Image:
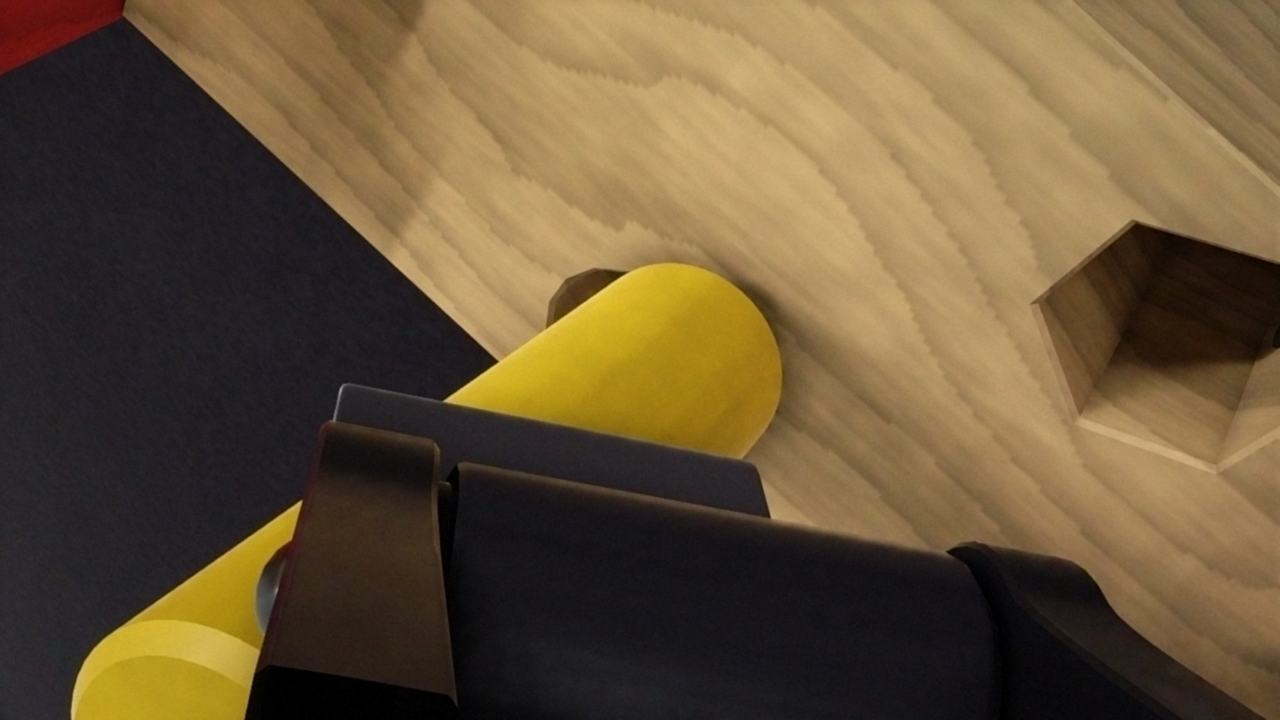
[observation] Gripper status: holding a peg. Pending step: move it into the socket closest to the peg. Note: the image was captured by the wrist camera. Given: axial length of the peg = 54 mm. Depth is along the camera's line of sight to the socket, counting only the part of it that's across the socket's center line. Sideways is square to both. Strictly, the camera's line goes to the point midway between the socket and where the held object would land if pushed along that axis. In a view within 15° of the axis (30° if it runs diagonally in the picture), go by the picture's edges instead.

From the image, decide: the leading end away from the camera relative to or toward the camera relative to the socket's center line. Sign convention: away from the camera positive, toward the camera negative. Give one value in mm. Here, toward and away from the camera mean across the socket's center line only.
-8.2
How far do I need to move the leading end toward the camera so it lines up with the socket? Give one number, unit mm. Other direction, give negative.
-8.2
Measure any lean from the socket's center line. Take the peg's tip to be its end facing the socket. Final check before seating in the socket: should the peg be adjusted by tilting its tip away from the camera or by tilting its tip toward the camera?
It should be adjusted by tilting its tip 16.7° toward the camera.
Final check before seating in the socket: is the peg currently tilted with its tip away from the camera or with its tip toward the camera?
It is tilted with its tip 16.7° away from the camera.
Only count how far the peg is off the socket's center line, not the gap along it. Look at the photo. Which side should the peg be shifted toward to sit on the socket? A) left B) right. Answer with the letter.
A
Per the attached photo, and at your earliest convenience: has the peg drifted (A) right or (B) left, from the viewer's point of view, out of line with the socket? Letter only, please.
A
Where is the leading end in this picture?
(684, 361)
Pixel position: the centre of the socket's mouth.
(634, 360)
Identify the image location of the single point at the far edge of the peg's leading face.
(622, 424)
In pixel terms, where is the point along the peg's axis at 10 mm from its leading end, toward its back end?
(632, 410)
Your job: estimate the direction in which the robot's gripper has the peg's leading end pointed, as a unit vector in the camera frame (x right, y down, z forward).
[0.38, -0.33, 0.86]
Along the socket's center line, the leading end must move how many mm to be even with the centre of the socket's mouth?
4.2 mm
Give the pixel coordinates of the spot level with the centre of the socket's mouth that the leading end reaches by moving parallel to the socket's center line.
(711, 332)
